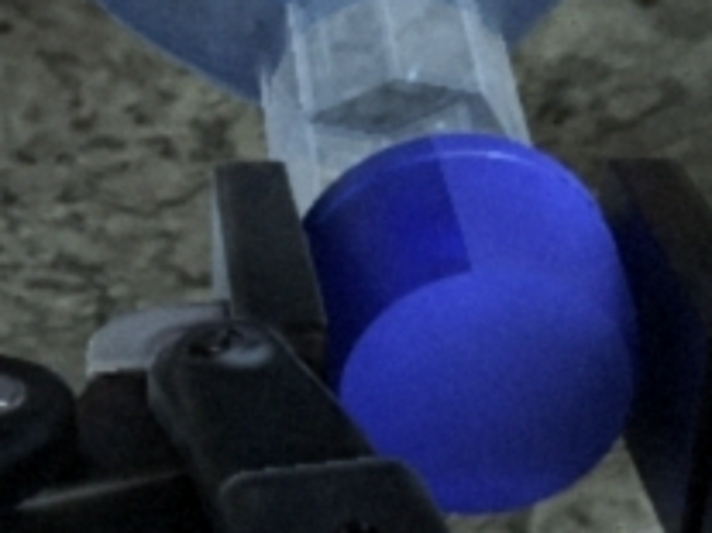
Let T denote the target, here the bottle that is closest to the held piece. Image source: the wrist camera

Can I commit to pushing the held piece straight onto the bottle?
No. Swing the held piece's back end 3.4 degrees to the left and 18.2 degrees further from the camera, pivoting on its leading end. Move the held piece 2.1 mm to the left and 2.7 mm nearer to the camera. Then guide it straight on.
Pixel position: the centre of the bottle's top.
[400, 163]
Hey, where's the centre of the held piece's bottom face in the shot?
[444, 277]
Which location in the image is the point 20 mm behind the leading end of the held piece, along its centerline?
[481, 388]
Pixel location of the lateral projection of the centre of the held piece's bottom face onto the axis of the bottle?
[418, 263]
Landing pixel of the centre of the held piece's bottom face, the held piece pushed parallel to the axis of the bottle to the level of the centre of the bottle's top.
[424, 178]
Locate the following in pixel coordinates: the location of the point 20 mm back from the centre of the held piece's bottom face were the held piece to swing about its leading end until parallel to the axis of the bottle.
[476, 441]
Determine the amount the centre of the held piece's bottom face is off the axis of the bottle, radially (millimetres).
3.4 mm
